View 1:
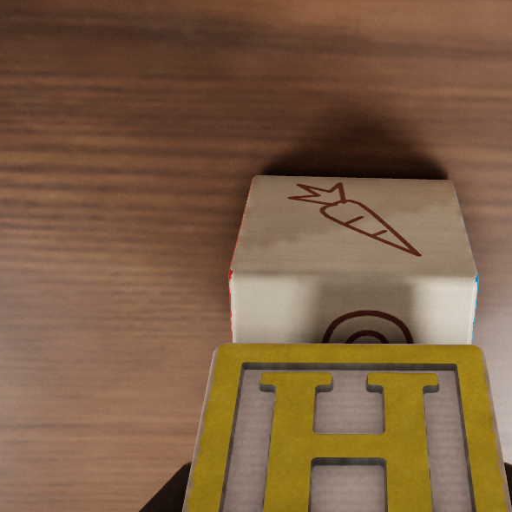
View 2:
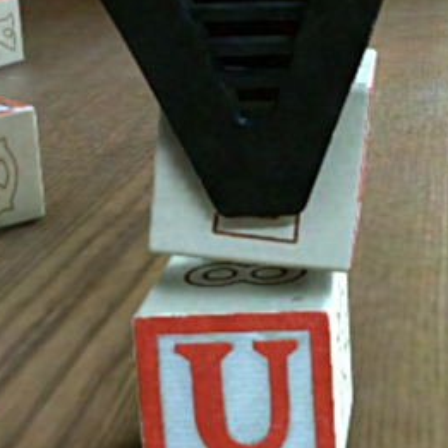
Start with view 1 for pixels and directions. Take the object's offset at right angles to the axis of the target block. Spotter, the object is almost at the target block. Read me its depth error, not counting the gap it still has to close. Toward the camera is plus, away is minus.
-2.9 mm
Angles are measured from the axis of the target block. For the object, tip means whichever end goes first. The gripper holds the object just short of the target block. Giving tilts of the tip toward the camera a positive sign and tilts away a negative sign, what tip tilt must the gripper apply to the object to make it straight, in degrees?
-9°
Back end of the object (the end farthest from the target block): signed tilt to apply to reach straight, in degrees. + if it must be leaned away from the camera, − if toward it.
-9°
